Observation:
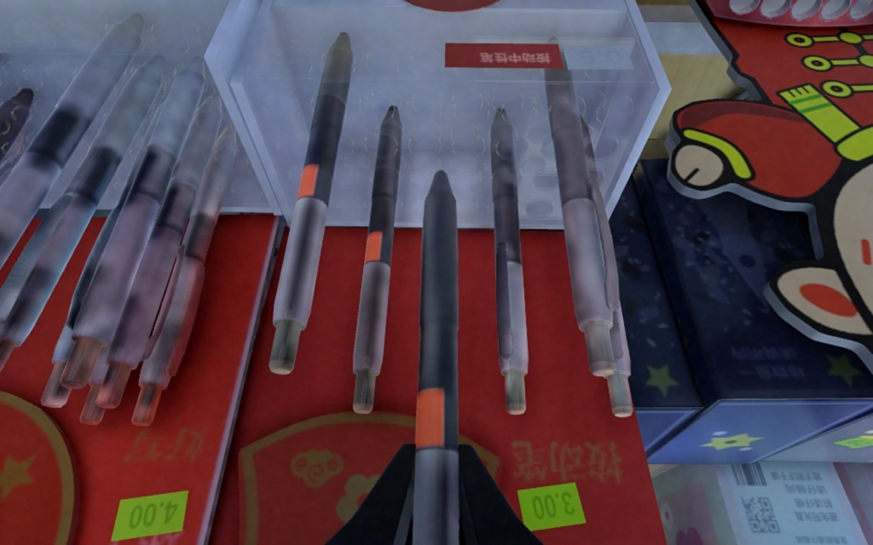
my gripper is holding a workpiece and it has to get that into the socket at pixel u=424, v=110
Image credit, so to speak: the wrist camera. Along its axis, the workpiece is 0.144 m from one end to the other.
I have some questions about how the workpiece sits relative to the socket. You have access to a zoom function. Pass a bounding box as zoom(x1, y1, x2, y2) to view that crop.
zoom(280, 30, 520, 270)
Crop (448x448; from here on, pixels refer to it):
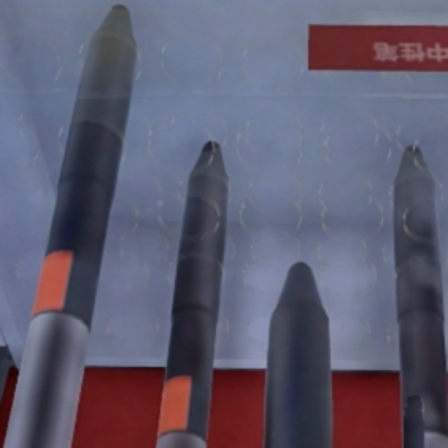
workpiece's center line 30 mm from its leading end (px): (298, 399)
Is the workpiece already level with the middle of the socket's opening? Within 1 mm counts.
no
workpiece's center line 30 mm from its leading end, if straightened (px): (298, 399)
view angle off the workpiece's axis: 44°
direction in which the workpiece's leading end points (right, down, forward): [0.02, -0.83, 0.56]
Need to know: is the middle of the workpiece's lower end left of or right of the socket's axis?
right
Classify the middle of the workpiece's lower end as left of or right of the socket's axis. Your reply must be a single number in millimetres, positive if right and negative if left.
6.4
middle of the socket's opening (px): (269, 150)
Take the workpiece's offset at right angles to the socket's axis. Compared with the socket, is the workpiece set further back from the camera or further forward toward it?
Further back
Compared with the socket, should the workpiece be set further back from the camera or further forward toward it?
Further forward
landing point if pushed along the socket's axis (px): (301, 163)
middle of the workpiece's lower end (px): (300, 266)
